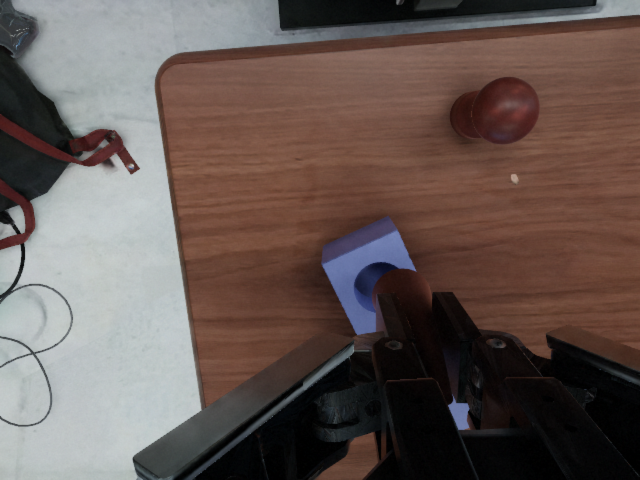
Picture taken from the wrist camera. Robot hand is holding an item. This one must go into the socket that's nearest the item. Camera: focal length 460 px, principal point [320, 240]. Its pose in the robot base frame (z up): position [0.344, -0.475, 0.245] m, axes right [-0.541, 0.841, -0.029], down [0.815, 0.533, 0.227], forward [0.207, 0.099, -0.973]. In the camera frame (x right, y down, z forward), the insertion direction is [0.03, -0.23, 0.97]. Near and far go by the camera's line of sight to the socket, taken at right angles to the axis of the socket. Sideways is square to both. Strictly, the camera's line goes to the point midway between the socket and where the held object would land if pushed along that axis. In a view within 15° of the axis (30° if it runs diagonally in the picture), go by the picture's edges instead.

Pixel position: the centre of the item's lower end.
[401, 296]
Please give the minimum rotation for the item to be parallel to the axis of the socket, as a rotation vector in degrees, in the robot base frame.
[1, 0, 0]
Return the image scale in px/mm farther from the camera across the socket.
1.9
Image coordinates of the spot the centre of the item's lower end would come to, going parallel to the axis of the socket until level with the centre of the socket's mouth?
[391, 273]
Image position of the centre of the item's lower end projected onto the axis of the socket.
[387, 312]
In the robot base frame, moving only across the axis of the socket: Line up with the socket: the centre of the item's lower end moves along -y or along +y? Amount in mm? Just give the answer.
-y, 0.6 mm
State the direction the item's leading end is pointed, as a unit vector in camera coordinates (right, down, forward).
[0.01, -0.24, 0.97]
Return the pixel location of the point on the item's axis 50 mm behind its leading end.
[426, 353]
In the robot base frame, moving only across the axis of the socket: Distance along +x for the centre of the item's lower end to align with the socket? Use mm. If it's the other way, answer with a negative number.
9.0
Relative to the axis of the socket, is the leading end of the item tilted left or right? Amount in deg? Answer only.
left, 1 deg
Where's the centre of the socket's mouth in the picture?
[380, 287]
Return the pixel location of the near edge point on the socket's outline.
[371, 263]
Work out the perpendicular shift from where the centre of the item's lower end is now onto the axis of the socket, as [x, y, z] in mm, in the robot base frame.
[9.0, -0.6, 0.0]
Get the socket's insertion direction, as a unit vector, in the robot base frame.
[0.00, 0.00, -1.00]
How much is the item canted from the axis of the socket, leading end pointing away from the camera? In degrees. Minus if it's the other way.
-1
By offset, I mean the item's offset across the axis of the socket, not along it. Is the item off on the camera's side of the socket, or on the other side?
the camera's side
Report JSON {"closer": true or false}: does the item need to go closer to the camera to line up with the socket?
{"closer": false}
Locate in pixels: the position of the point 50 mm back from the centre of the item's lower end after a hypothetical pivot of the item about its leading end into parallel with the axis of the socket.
[423, 351]
